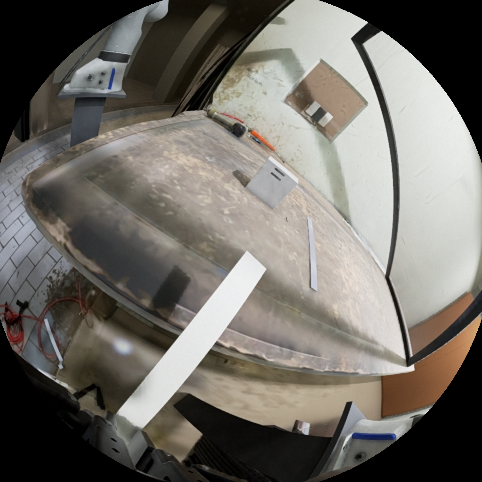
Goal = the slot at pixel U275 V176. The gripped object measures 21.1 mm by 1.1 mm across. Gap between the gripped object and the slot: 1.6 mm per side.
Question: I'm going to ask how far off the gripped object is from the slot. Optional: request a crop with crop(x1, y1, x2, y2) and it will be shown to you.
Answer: crop(80, 80, 350, 350)
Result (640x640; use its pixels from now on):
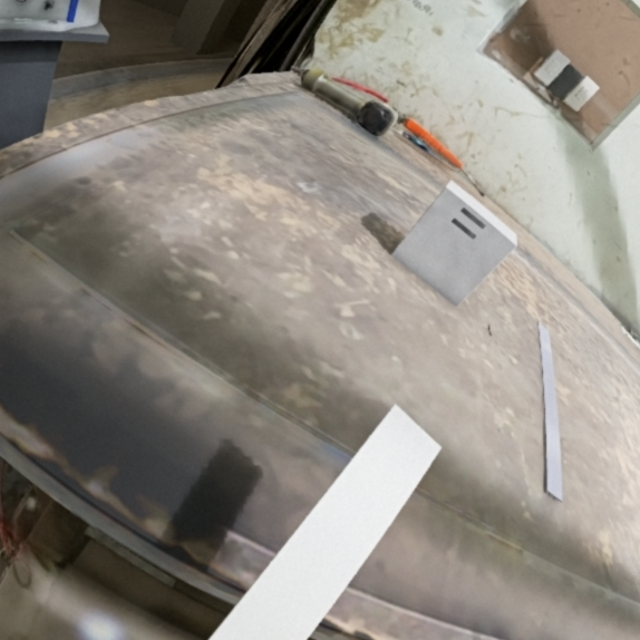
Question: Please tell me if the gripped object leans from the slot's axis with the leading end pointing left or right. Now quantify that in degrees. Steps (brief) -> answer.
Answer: Leading end at (418, 426)
50 mm back along its center line: (324, 555)
If it were straight, that would be at (373, 564)
The difference has a component of 49.3 px left
At about 3.92 px/mm, that's 49.3 / 3.92 = 12.6 mm
Its back end leans asin(12.6 / 50) = 15° that way, so its leading end points right
So: Right, 15°
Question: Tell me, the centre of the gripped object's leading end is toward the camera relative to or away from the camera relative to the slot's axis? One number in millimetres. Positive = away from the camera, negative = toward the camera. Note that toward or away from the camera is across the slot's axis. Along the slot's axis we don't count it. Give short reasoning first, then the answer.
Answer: Leading end at (418, 426), slot at (463, 228)
Gap along the axis ≈ 250.1 mm
Pushed straight in, it lands at (477, 219)
Its miss has a component of 12.7 px toward the camera
Scale that way ≈ 1.11 px/mm
Offset = 12.7 / 1.11 = 11.4 mm
So: -11.4
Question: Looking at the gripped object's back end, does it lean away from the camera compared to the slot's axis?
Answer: Yes
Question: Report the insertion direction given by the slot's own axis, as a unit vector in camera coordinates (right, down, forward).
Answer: [0.27, -0.59, 0.76]
